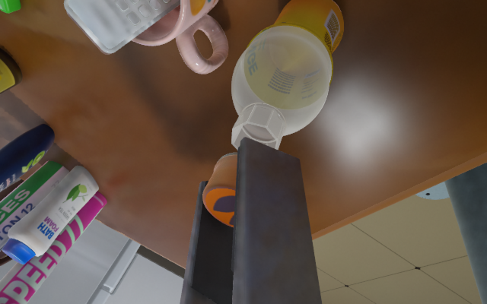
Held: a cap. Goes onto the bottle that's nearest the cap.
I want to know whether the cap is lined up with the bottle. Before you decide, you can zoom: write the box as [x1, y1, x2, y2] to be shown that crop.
[190, 90, 340, 240]
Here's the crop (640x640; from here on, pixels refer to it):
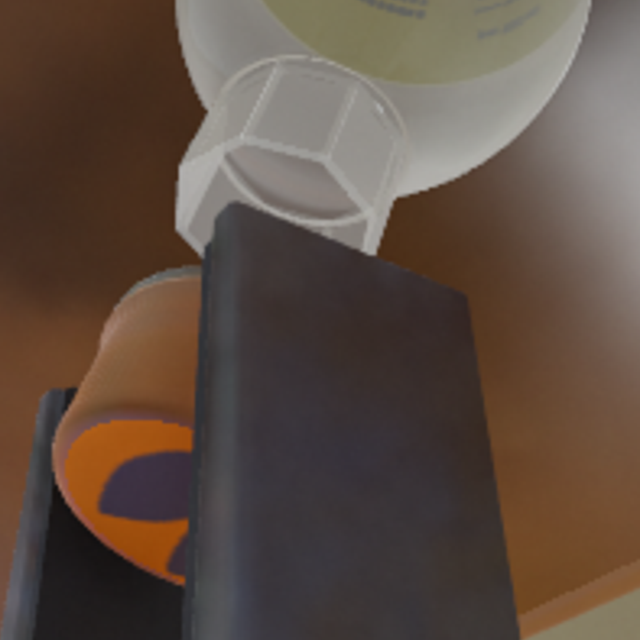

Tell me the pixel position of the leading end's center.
(246, 376)

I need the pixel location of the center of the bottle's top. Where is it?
(274, 224)

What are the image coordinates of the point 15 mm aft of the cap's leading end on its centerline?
(200, 474)

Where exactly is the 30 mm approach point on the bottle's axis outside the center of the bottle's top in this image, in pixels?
(203, 393)

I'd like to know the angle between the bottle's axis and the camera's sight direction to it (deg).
43°

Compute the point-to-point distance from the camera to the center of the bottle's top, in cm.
15.5 cm

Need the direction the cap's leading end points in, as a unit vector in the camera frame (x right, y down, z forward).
[0.33, -0.64, 0.70]

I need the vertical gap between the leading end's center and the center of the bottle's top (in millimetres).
24.8 mm

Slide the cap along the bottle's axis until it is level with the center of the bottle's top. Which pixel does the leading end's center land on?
(299, 238)

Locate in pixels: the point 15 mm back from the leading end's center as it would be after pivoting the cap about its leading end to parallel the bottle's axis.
(206, 477)

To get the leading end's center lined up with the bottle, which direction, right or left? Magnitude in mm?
left, 3.7 mm

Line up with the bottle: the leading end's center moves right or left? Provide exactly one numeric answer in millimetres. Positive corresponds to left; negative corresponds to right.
3.7

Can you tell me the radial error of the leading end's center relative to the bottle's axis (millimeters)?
3.8 mm
